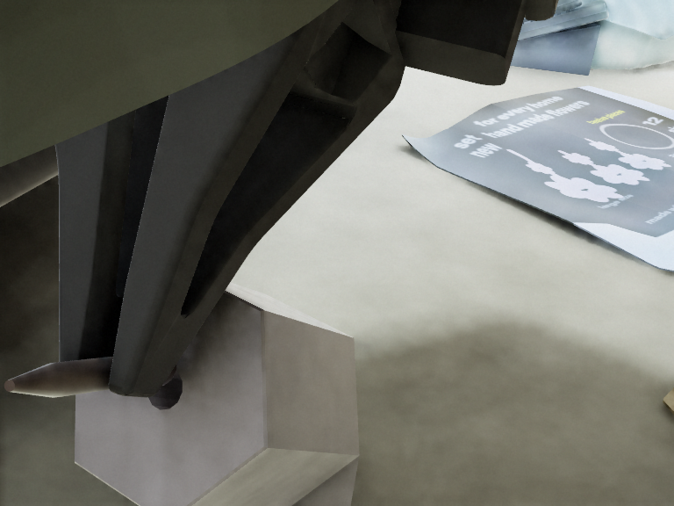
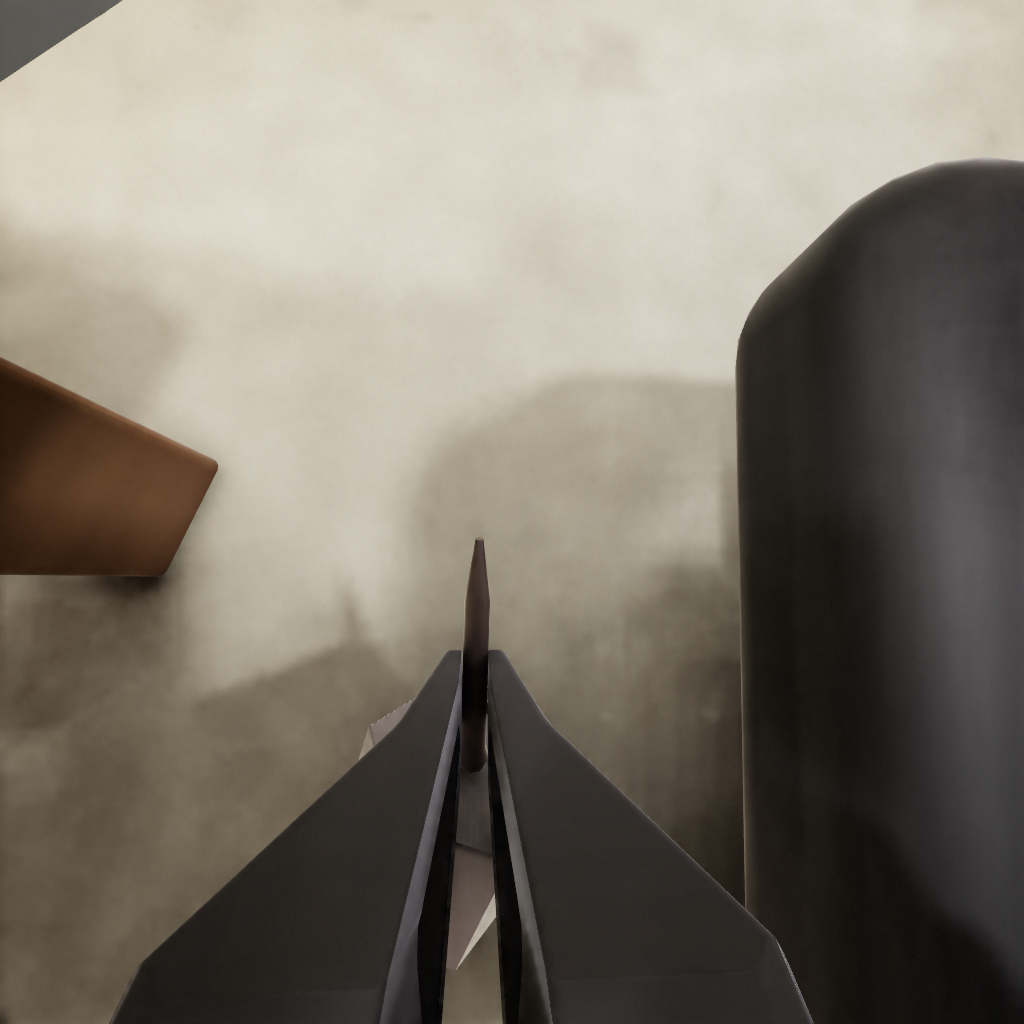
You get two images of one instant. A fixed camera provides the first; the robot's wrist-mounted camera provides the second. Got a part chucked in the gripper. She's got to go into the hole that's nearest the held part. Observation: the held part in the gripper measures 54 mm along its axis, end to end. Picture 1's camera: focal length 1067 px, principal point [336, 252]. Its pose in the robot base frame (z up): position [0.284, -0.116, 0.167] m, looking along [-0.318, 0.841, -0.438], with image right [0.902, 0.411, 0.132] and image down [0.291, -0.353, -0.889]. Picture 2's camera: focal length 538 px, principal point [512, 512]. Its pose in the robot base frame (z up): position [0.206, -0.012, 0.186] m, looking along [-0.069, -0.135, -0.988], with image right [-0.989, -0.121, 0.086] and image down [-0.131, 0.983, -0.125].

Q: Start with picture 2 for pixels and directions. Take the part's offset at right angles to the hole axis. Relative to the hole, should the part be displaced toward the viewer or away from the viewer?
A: Away from the viewer
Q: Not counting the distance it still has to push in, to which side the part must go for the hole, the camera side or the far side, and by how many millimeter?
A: To the far side, 3.8 mm.
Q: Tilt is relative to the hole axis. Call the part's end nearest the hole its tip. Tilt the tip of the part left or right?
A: Left
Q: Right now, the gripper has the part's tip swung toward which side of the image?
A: Right
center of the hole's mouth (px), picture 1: [164, 388]
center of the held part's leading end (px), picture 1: [161, 366]
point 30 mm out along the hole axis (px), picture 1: [56, 371]
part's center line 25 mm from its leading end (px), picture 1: [102, 373]
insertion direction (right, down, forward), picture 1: [0.44, 0.20, 0.88]
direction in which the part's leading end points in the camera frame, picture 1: [0.22, 0.06, 0.97]
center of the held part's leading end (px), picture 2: [472, 761]
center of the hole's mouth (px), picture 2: [469, 757]
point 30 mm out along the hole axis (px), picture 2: [510, 658]
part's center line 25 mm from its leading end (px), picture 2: [475, 667]
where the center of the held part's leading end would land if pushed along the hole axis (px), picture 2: [468, 772]
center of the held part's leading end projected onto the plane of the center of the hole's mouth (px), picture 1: [171, 368]
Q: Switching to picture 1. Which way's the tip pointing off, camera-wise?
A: Away from the camera.
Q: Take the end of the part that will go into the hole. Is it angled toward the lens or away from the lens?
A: Away from the lens
